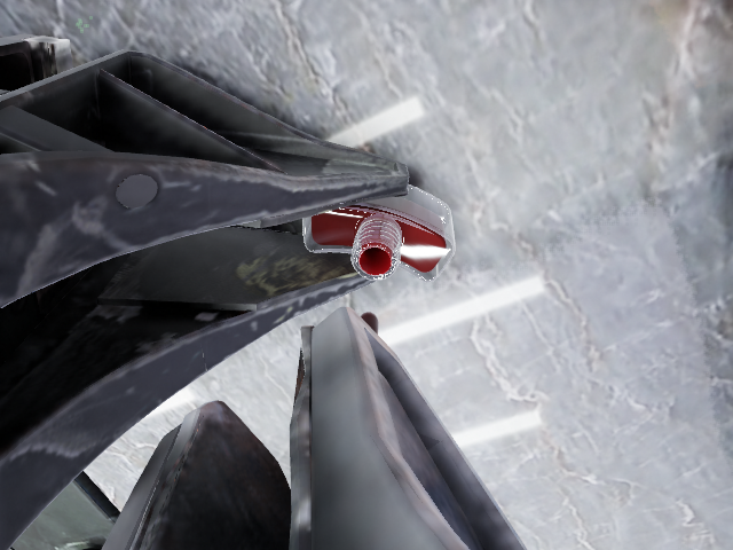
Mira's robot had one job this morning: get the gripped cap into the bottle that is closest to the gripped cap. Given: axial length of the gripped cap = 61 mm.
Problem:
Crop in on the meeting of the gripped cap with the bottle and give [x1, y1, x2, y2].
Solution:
[310, 180, 480, 350]
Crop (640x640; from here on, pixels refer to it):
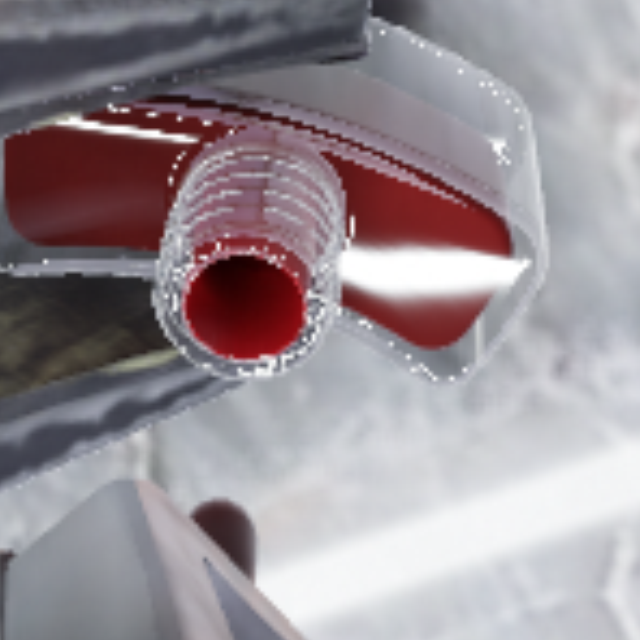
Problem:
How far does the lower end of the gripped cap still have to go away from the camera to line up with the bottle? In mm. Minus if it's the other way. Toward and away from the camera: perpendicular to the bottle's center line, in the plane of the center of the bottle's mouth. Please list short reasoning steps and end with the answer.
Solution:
Leading end at [218, 524], bottle at [244, 308]
Gap along the axis ≈ 28.4 mm
Pushed straight in, it lands at [250, 280]
Its miss has a component of 28.5 px closer to the camera
Scale that way ≈ 14.34 px/mm
Offset = 28.5 / 14.34 = 2.0 mm
=> 2.0
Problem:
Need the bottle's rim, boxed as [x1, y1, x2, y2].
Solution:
[186, 255, 303, 360]
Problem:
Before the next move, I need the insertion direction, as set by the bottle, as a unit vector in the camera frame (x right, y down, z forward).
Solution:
[0.07, -0.47, 0.88]
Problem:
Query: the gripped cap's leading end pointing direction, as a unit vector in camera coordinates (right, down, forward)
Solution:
[-0.02, -0.46, 0.89]
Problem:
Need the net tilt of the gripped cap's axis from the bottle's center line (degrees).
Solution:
5°
